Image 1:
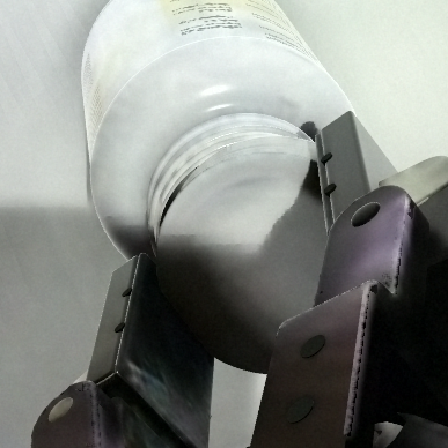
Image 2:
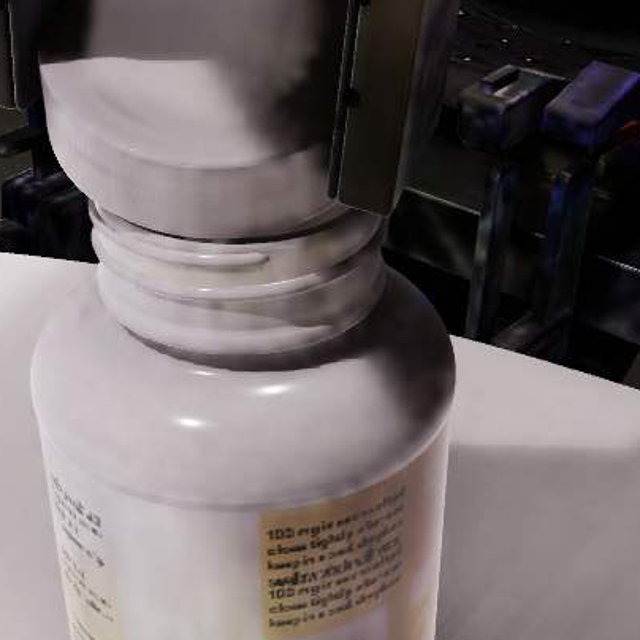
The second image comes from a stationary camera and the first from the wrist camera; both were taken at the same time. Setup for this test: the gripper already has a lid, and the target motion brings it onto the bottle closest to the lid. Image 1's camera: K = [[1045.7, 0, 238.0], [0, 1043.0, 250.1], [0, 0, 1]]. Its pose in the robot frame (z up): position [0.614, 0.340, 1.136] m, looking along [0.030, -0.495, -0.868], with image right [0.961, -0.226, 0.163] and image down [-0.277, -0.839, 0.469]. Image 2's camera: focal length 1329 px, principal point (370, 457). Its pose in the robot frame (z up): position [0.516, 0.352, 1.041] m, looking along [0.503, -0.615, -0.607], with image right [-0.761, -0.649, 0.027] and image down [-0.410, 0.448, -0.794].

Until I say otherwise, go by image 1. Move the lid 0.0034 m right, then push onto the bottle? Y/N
No. That move goes the wrong way. Tilt the lid's tail end 13 degrees right and 16 degrees farther from the camera, pivoting on its leading end. Move the lid 0.0034 m left. Then guide it straight on.
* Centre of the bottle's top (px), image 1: (252, 234)
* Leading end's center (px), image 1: (278, 247)
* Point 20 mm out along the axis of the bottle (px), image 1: (274, 289)
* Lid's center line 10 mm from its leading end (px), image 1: (271, 265)
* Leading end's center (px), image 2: (217, 113)
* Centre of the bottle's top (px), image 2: (239, 176)
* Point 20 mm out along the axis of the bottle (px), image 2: (233, 11)
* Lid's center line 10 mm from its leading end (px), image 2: (215, 47)
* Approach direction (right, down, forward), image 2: [-0.03, 0.79, 0.61]
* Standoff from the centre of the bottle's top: 0.0070 m
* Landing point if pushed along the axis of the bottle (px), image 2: (219, 167)
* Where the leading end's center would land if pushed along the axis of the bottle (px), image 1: (271, 229)
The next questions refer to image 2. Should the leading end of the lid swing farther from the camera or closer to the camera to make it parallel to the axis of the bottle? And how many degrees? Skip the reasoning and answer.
Closer, 20 degrees
